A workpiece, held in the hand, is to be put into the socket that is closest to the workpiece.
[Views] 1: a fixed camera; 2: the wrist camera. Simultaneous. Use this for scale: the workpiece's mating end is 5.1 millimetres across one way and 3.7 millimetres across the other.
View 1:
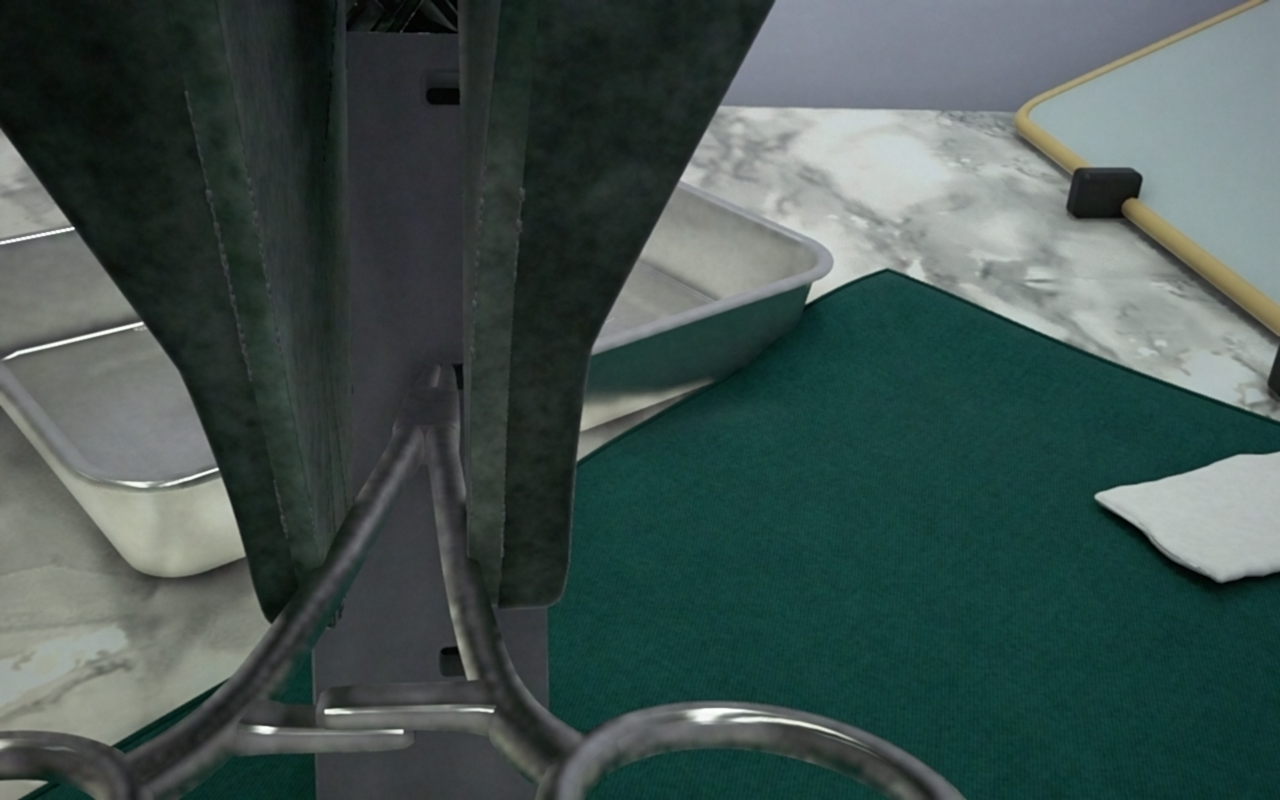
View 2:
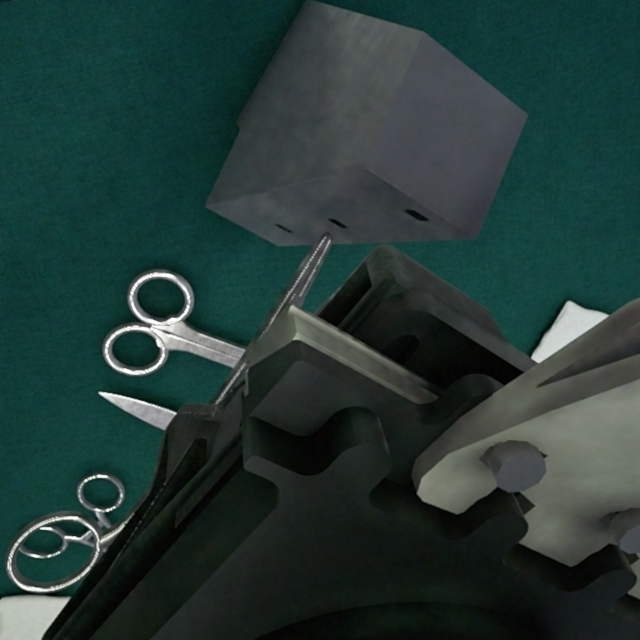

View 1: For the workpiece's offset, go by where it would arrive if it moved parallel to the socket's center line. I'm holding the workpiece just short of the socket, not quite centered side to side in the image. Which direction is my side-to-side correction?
Rightward.

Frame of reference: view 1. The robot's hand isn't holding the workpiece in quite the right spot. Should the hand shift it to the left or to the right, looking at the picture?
It should shift it to the right.

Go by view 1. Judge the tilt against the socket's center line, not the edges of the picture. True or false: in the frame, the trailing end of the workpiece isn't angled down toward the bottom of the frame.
False

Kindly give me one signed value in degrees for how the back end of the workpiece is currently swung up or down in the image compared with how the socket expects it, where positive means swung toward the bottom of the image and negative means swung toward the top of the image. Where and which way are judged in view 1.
+10°

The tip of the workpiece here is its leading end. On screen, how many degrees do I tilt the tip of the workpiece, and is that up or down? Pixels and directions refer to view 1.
10°, down

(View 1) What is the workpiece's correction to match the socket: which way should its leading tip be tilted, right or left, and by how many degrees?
Left, 3 degrees

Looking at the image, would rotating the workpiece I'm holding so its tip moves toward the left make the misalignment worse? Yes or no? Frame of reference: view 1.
No

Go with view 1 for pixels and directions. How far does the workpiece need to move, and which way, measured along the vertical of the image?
1.5 mm toward the bottom
